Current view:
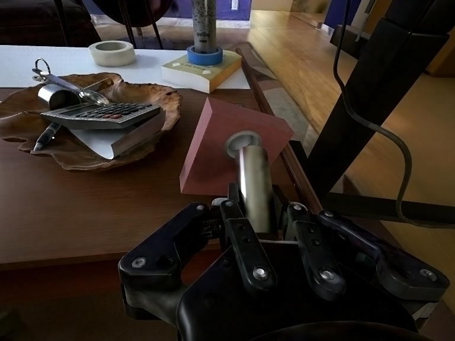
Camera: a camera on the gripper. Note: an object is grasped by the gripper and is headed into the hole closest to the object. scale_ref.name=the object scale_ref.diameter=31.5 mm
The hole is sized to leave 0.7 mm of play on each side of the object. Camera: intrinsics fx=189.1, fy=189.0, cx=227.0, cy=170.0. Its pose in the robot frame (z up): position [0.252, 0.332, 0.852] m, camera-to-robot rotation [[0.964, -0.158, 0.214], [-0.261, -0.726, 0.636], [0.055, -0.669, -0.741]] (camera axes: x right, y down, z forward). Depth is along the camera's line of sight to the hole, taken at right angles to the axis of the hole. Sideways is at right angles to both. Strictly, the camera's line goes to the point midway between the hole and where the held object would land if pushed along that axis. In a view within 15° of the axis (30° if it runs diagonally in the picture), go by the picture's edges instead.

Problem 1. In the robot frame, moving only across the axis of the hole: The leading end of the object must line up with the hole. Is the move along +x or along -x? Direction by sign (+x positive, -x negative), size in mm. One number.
-3.9
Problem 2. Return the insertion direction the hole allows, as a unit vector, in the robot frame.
[0.04, 1.00, 0.00]
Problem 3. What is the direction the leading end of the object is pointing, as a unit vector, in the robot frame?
[0.26, 0.95, 0.15]
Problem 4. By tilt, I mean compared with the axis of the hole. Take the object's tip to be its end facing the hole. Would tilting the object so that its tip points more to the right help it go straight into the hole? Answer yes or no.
no
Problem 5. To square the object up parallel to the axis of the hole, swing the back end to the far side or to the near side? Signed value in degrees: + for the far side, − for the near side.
-3
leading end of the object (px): (251, 156)
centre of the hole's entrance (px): (242, 147)
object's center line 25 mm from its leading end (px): (252, 178)
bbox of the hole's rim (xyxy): [227, 134, 258, 158]
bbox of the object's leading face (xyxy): [234, 145, 267, 165]
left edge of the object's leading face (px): (235, 159)
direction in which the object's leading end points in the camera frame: [0.01, -0.84, 0.55]
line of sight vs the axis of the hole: 45 degrees
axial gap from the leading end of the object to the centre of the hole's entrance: 15.3 mm
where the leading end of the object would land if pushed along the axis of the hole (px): (246, 145)
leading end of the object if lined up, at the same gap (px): (247, 157)
